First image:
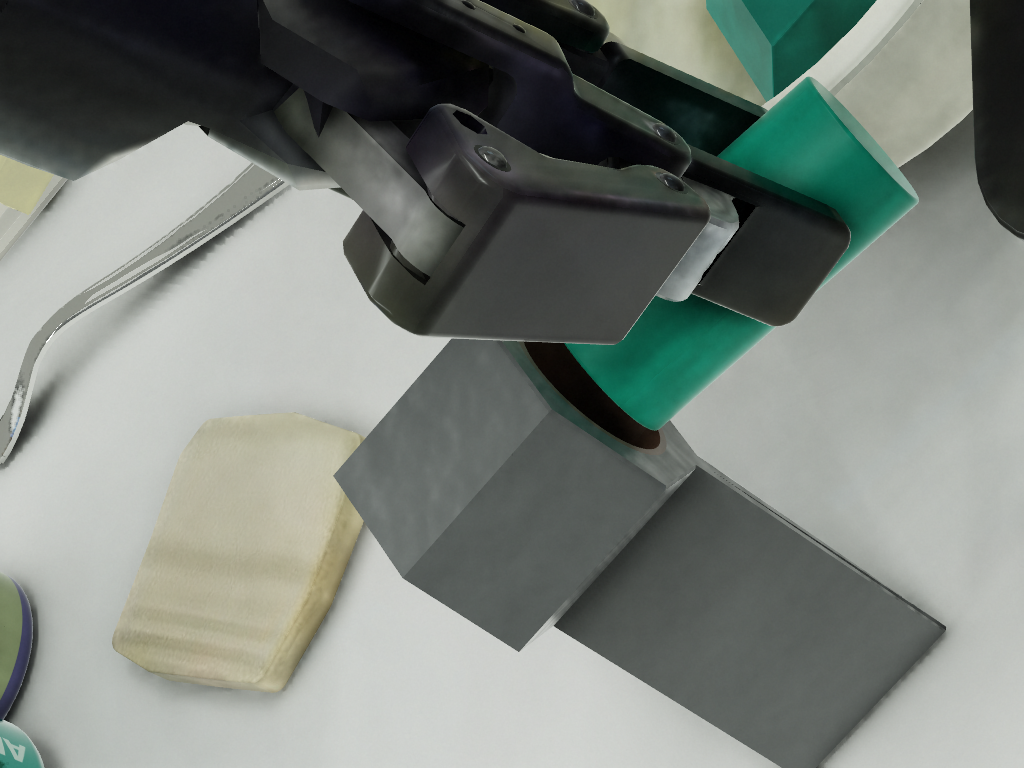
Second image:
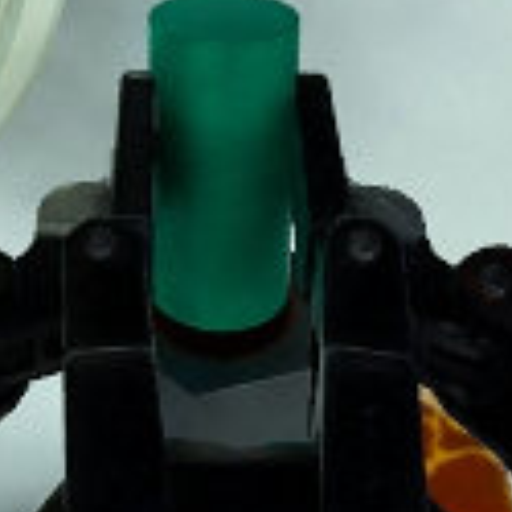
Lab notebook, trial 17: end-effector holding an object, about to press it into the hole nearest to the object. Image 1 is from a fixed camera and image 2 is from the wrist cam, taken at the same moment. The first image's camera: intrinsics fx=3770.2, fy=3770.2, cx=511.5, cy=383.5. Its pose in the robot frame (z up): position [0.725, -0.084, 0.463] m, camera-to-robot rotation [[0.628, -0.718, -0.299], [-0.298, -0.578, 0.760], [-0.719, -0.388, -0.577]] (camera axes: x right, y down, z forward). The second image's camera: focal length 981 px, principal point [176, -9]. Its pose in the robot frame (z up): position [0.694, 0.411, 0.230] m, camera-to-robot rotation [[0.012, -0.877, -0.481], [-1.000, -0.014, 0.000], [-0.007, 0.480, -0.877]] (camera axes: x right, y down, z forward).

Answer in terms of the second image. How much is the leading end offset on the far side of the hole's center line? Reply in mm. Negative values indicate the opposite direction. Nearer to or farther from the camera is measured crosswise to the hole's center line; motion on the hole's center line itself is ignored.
-0.6
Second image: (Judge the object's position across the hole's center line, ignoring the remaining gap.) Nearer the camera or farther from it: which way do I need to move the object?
Farther from it.
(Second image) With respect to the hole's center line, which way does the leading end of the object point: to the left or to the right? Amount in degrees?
1.3 deg right
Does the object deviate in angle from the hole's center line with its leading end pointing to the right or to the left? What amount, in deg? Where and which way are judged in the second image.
1.3 deg right
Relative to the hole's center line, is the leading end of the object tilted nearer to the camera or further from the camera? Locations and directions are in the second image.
nearer
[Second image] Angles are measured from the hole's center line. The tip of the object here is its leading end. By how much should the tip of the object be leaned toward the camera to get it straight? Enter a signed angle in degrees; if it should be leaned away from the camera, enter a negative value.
-9.5°
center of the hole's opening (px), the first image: [591, 386]
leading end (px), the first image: [602, 369]
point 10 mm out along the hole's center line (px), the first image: [629, 344]
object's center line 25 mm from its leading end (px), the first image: [711, 272]
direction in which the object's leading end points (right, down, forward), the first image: [-0.74, 0.65, 0.19]
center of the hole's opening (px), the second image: [220, 298]
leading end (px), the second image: [219, 287]
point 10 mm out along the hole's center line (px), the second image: [221, 262]
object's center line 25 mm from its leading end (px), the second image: [221, 179]
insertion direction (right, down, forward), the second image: [-0.01, 0.88, 0.48]
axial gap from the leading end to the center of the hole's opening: 3.6 mm
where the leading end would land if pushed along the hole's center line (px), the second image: [218, 300]
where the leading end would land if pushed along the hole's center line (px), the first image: [588, 384]
